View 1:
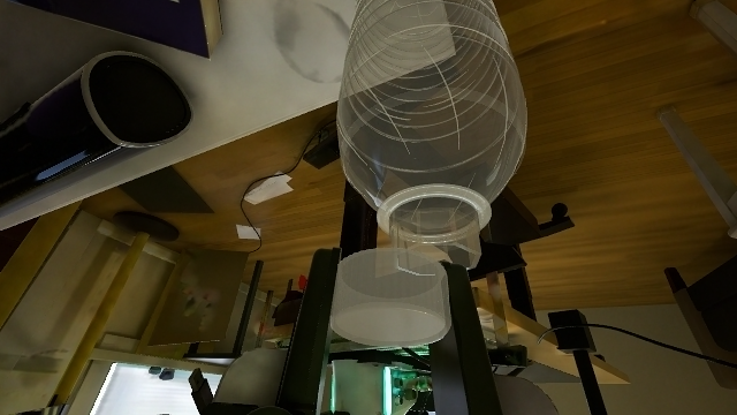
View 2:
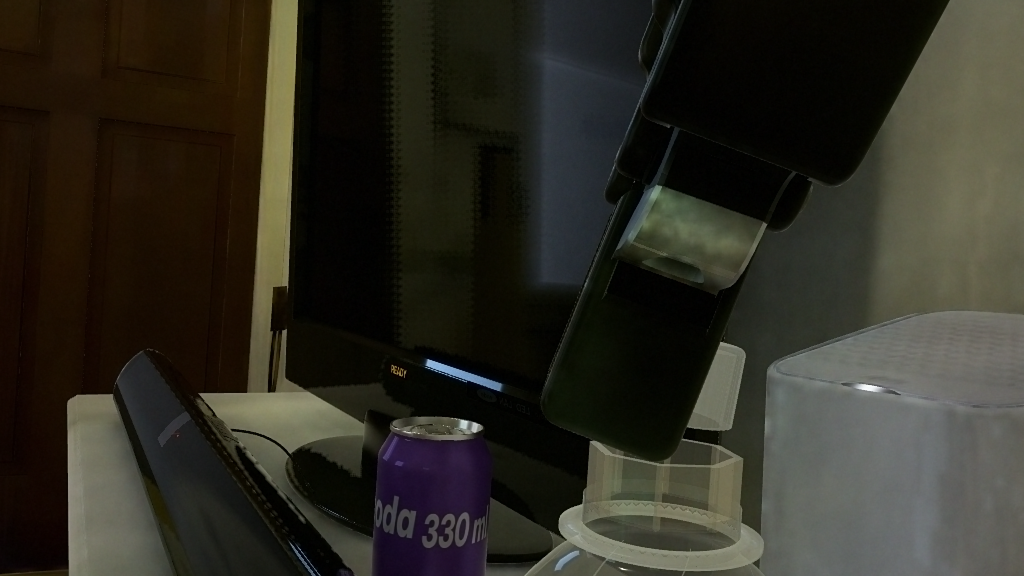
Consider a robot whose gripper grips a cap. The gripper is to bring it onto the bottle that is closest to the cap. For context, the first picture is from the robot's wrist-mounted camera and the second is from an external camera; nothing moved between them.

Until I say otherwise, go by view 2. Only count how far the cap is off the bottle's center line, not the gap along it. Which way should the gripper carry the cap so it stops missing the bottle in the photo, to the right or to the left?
It should carry it to the right.

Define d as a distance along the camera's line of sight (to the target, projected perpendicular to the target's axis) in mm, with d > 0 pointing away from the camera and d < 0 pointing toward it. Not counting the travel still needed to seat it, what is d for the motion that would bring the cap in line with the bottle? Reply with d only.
-11

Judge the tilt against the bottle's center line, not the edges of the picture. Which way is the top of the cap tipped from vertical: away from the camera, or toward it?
away

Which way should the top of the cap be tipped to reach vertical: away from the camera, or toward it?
toward

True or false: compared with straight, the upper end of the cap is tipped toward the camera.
False

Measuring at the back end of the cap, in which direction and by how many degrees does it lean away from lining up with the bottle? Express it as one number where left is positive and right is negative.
-8.1°

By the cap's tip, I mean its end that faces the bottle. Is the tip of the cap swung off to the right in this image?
No.
